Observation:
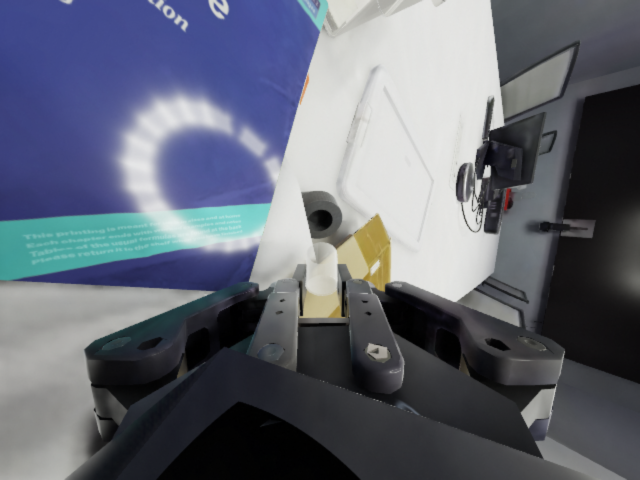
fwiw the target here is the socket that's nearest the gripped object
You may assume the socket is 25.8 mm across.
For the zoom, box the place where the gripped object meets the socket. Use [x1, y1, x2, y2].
[230, 190, 380, 340]
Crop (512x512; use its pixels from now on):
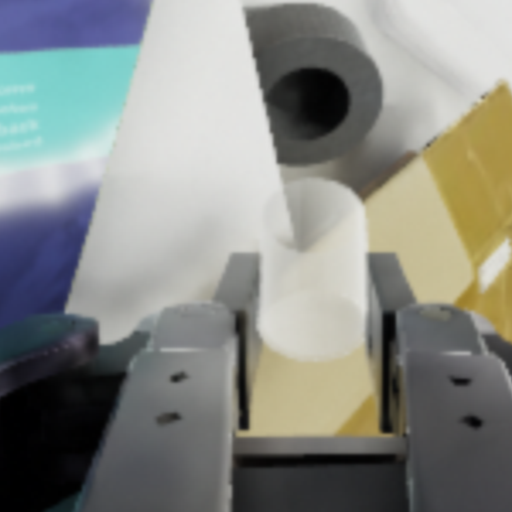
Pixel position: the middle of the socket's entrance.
[307, 105]
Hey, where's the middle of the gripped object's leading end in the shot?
[313, 218]
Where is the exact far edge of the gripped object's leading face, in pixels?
[323, 254]
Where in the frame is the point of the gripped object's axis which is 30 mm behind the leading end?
[314, 320]
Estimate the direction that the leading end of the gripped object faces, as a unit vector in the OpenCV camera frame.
[0.00, -0.62, 0.78]
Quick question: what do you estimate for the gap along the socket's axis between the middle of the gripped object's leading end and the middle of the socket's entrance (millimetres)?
52.8 mm
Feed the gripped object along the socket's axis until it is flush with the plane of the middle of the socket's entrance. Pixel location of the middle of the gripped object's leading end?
[282, 95]
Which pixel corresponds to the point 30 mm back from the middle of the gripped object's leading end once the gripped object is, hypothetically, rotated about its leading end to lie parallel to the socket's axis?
[339, 320]
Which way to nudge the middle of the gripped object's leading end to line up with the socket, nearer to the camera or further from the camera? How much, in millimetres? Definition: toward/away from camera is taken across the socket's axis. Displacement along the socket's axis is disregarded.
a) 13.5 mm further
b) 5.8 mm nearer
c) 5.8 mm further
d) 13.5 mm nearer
c
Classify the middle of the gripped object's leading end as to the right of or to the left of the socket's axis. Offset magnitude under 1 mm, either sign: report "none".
Left
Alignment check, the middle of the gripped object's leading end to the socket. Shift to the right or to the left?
Right
